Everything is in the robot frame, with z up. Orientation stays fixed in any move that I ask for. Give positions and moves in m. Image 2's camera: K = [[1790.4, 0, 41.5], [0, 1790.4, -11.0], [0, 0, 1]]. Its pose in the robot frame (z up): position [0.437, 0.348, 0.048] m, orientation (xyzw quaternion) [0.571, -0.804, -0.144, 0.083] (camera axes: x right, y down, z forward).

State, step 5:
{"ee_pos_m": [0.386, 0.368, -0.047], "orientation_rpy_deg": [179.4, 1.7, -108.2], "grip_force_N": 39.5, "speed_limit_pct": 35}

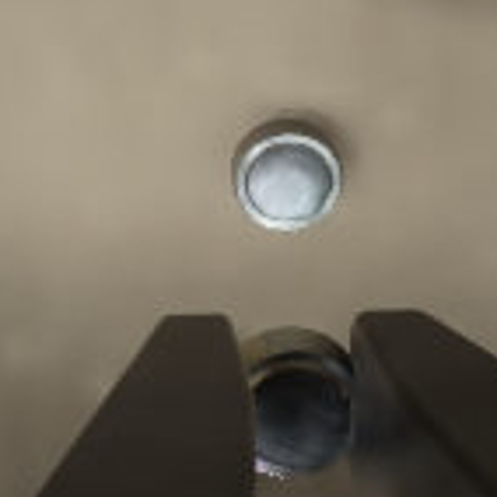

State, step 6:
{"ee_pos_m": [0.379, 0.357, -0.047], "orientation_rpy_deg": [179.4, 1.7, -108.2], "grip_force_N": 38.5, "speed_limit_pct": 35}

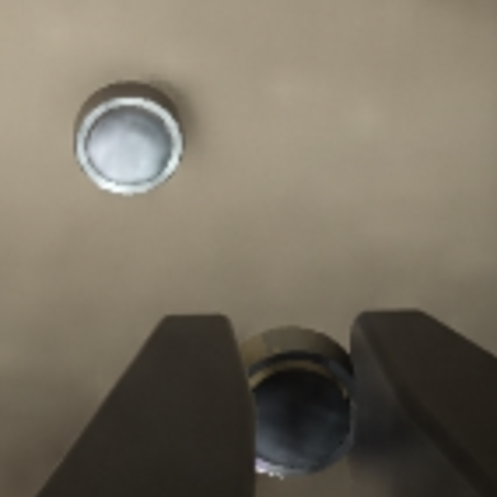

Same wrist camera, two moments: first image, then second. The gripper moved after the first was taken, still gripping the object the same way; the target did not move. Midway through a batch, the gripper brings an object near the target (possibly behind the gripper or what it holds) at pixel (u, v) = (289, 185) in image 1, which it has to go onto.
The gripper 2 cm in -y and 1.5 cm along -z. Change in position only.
[0.000, -0.020, -0.015]
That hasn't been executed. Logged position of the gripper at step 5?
[0.386, 0.368, -0.047]
